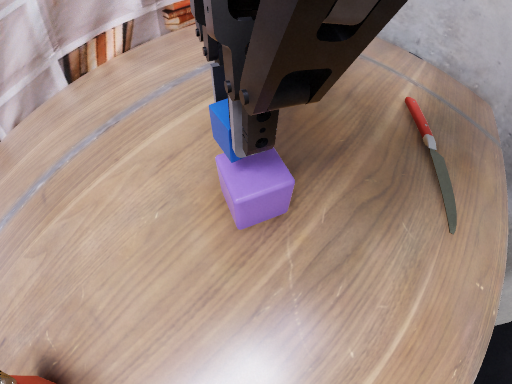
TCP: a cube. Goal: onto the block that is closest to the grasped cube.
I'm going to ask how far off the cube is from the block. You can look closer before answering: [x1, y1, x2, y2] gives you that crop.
[150, 80, 310, 240]
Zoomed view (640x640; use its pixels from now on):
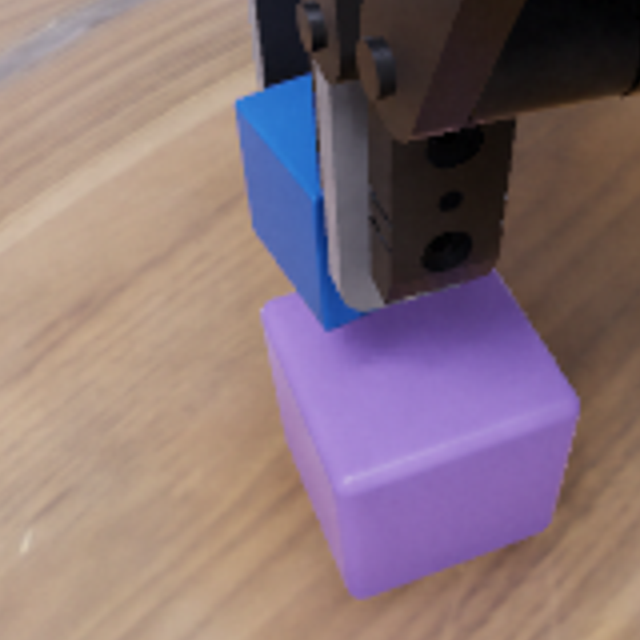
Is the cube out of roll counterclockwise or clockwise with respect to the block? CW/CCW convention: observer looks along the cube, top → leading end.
Counterclockwise
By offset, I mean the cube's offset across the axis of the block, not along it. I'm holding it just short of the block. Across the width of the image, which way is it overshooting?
To the left.
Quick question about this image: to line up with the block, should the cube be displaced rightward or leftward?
It should be displaced rightward.
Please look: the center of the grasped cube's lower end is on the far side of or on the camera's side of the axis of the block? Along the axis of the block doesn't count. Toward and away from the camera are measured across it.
Far side
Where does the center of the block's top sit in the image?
(414, 347)
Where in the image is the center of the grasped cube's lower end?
(361, 248)
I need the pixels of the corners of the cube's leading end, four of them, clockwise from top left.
(251, 230), (391, 175), (476, 269), (326, 335)
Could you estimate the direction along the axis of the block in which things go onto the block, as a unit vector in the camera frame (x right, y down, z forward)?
[-0.01, 0.55, 0.83]
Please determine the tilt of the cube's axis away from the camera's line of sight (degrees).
45.6
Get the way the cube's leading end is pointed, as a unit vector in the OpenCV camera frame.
[-0.02, 0.55, 0.84]
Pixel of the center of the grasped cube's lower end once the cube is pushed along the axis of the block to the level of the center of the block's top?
(366, 323)
